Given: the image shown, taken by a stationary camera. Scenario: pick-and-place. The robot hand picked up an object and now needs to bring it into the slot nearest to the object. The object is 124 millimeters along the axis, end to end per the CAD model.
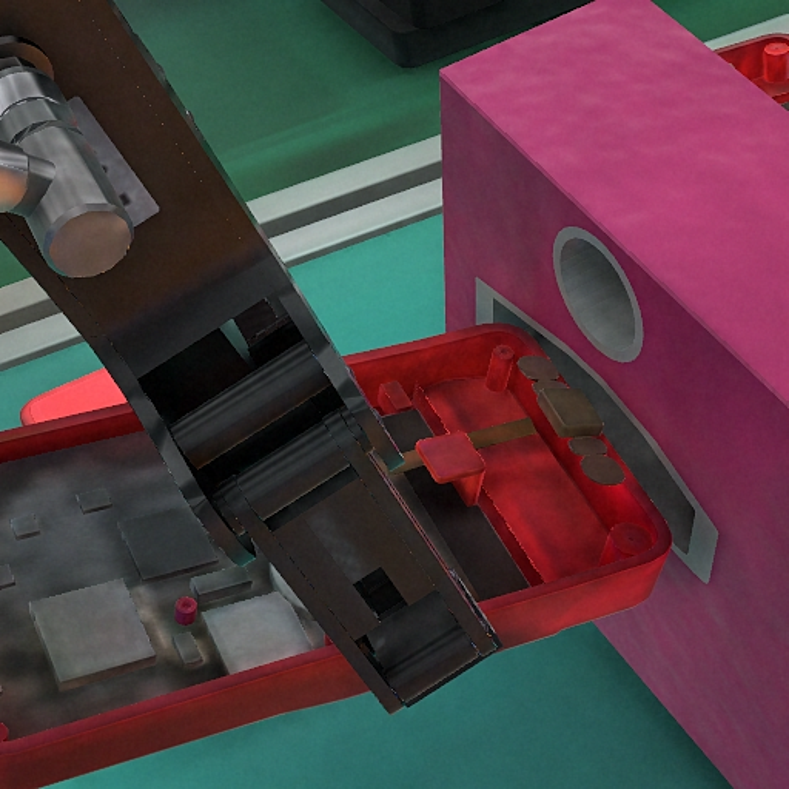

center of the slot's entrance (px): [587, 411]
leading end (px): [593, 442]
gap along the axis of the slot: 6.3 mm
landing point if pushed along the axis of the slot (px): [620, 427]
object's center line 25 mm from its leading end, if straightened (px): [480, 504]
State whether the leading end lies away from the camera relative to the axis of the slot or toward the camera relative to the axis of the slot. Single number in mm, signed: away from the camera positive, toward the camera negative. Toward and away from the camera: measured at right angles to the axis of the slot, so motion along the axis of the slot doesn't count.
-9.6
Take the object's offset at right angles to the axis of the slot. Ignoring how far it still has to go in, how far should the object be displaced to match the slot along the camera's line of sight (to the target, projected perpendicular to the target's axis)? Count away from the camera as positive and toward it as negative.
+9.6 mm
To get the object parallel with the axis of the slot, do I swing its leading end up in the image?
yes
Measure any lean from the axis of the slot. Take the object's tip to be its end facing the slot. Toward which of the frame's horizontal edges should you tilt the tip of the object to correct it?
Toward the top edge
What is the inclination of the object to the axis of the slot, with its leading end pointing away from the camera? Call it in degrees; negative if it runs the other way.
6.2
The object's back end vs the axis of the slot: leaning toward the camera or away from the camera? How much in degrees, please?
6.2° toward
